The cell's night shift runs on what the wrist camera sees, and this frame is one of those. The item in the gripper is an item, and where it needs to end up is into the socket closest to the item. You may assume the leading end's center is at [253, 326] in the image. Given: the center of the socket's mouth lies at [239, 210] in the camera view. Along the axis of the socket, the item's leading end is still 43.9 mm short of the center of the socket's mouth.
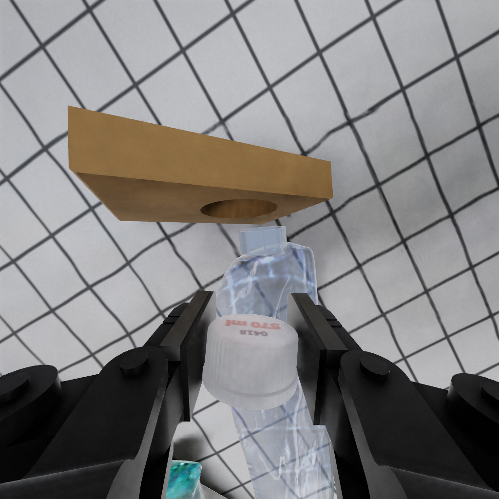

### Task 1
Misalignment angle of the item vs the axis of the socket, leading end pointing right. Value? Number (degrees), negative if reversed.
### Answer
+8
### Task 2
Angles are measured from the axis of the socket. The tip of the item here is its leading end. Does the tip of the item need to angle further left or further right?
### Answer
Further left
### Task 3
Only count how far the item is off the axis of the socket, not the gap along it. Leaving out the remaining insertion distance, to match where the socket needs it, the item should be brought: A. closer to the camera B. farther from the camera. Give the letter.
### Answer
B
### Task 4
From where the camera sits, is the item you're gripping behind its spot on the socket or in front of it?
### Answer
In front
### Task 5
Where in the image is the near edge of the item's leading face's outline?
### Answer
[255, 346]
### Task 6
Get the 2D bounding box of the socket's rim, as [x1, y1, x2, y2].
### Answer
[200, 198, 277, 218]
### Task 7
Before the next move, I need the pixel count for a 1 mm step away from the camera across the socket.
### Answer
0.6
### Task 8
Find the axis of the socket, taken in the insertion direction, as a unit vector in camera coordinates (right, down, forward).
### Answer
[-0.05, -1.00, 0.04]
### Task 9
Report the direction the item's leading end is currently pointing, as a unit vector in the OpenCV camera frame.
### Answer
[0.08, -1.00, 0.03]
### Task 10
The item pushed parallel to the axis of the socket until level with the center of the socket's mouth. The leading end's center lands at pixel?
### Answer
[246, 201]
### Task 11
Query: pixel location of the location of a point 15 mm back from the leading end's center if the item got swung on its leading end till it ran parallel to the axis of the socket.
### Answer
[255, 370]
